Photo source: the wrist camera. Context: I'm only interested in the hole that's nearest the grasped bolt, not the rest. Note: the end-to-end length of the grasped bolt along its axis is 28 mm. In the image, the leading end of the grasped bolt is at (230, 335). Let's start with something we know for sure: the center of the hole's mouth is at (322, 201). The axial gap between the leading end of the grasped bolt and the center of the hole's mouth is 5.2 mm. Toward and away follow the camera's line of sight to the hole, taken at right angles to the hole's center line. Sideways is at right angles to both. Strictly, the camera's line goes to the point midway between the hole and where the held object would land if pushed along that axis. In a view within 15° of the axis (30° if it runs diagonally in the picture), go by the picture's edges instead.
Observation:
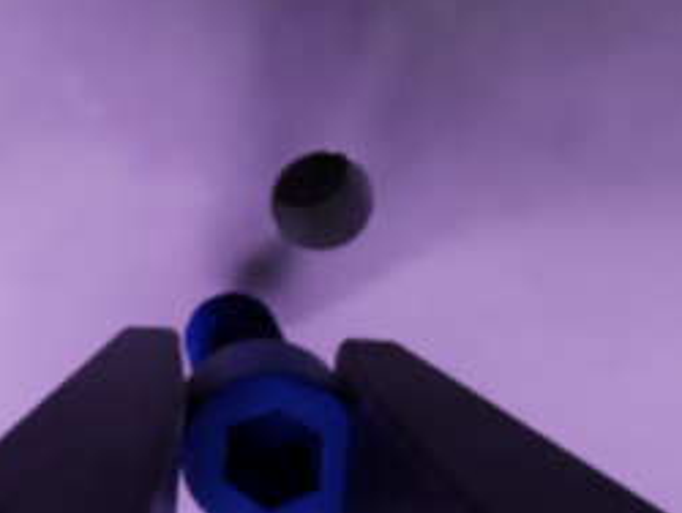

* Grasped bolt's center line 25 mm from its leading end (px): (253, 441)
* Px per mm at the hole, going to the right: 11.3
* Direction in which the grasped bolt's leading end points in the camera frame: [0.05, -0.26, 0.96]
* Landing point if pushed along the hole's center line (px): (226, 315)

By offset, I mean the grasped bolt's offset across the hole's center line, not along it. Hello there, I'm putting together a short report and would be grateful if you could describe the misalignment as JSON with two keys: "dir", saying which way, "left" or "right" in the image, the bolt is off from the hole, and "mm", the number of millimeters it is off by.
{"dir": "left", "mm": 12}

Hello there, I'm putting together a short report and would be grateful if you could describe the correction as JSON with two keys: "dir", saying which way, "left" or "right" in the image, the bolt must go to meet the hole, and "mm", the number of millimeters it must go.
{"dir": "right", "mm": 12}

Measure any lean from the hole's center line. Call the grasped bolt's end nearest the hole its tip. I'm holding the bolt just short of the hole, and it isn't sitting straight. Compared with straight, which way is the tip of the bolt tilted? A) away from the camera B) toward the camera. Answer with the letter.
A

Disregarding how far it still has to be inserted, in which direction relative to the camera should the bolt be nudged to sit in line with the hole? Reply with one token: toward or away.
toward
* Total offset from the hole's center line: 14 mm
